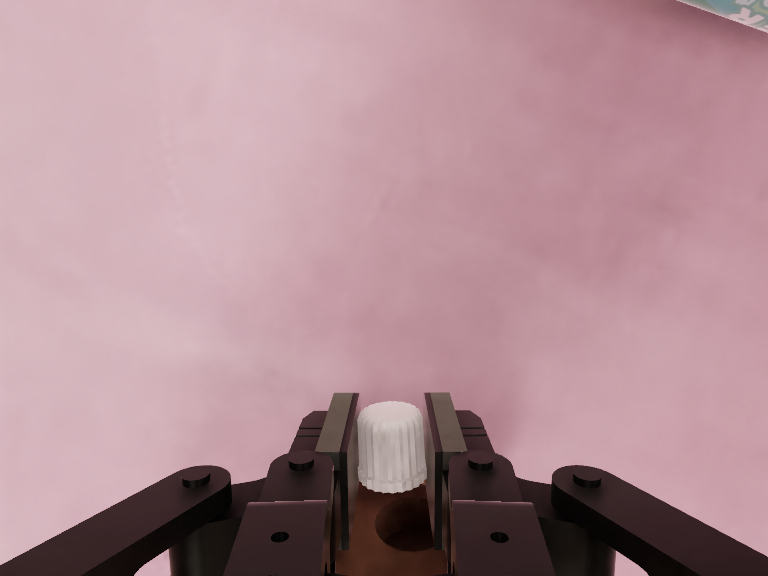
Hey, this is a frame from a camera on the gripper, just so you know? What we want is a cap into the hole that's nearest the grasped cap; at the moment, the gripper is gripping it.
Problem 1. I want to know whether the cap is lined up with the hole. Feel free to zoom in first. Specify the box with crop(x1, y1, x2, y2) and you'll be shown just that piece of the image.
crop(310, 356, 530, 576)
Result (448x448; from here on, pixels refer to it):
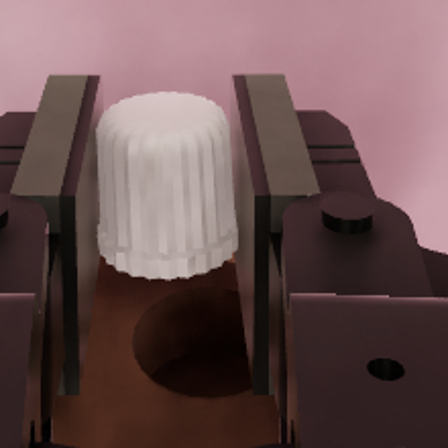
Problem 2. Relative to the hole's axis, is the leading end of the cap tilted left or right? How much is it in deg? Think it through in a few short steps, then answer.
Leading end at [168, 242]
10 mm back along its center line: [164, 166]
If it were straight, that would be at [165, 173]
The difference has a component of 0.9 px left
At about 8.28 px/mm, that's 0.9 / 8.28 = 0.1 mm
Its back end leans asin(0.1 / 10) = 1° that way, so its leading end points right
Answer: 1° right
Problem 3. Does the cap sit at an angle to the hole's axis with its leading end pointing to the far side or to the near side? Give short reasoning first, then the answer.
Leading end at [168, 242]
10 mm back along its center line: [164, 166]
If it were straight, that would be at [165, 173]
The difference has a component of 8.2 px to the far side
At about 4.88 px/mm, that's 8.2 / 4.88 = 1.7 mm
Its back end leans asin(1.7 / 10) = 10° that way, so its leading end points to the near side
Answer: near side
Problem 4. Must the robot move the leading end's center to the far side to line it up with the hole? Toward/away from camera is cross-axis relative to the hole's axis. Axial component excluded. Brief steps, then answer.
Leading end at [168, 242], hole at [208, 339]
Gap along the axis ≈ 9.0 mm
Pushed straight in, it lands at [171, 302]
Its miss has a component of 38.5 px to the far side
Scale that way ≈ 5.78 px/mm
Offset = 38.5 / 5.78 = 6.7 mm
Answer: no
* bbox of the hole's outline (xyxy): [131, 287, 285, 398]
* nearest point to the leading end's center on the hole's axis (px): [206, 278]
